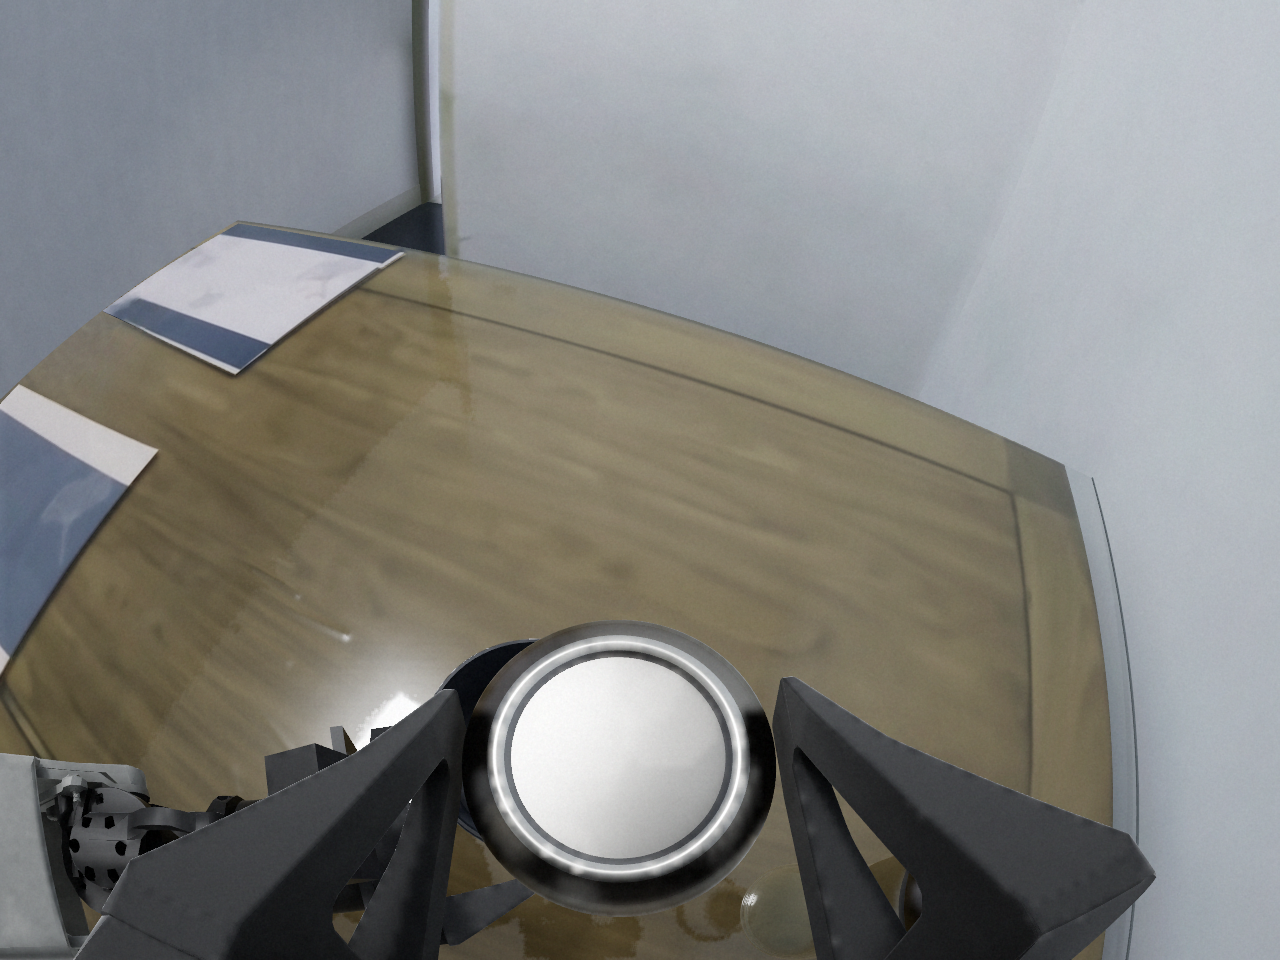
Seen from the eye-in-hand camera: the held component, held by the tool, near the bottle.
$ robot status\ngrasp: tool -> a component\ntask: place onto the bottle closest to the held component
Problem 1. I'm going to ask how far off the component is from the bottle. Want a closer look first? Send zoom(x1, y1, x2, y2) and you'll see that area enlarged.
zoom(340, 360, 940, 960)
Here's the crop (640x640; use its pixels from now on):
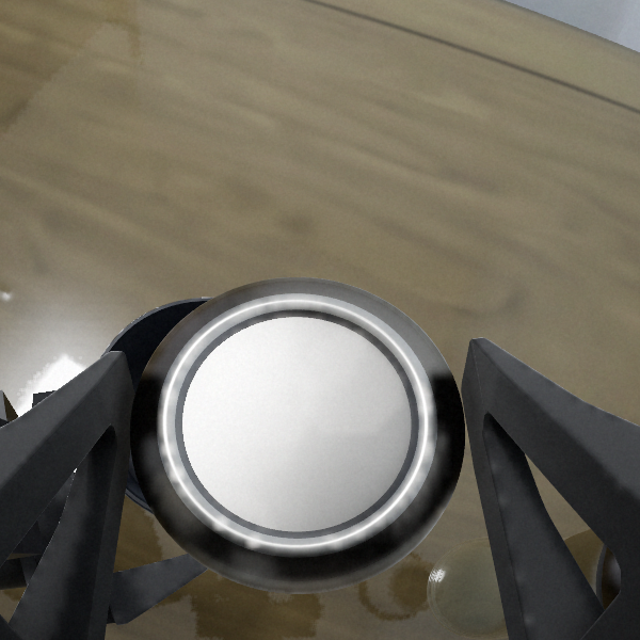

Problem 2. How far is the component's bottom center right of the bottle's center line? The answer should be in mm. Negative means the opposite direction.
19

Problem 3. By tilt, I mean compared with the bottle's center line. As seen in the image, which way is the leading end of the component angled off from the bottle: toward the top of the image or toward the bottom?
top

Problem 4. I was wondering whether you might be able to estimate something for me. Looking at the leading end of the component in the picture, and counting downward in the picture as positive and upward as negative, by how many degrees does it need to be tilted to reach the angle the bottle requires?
+1.7°

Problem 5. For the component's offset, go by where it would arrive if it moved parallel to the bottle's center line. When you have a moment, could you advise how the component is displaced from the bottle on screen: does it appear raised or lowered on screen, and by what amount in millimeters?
Lowered, 11 mm

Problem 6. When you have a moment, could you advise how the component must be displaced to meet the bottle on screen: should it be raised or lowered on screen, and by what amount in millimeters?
Raised, 11 mm
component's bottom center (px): (297, 433)
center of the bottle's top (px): (208, 405)
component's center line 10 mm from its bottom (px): (296, 422)
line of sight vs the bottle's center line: 15.6°
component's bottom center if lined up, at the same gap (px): (201, 373)
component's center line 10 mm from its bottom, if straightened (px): (301, 421)
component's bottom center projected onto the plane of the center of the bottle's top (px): (289, 456)
